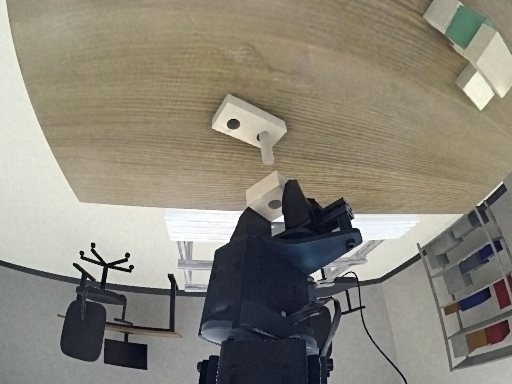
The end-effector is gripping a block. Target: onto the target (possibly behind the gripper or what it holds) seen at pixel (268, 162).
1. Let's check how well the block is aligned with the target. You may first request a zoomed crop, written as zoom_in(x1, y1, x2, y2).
zoom_in(220, 130, 320, 230)
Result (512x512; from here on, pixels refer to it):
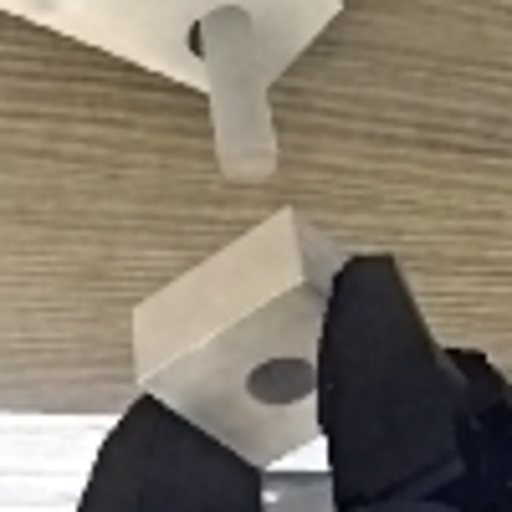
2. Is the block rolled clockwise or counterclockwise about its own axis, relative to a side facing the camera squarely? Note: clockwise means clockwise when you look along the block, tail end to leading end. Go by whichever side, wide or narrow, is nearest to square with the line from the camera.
Counterclockwise
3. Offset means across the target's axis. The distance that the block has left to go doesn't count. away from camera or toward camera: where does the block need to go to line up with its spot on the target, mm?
toward camera, 9 mm
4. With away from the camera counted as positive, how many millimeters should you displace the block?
-9 mm
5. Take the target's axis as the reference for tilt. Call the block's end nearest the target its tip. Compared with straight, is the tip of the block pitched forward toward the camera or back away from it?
The tip is pitched back away from the camera.
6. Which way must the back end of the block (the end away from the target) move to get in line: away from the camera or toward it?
Away from the camera
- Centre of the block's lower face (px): x=268, y=306
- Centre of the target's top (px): x=250, y=164
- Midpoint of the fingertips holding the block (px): x=294, y=371
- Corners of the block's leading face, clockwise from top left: x=128, y=308, x=289, y=200, x=404, y=304, x=250, y=397
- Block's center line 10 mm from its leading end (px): x=277, y=356
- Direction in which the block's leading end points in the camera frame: [-0.08, -0.72, 0.69]
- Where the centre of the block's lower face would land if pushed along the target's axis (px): x=253, y=205
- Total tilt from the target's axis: 7°
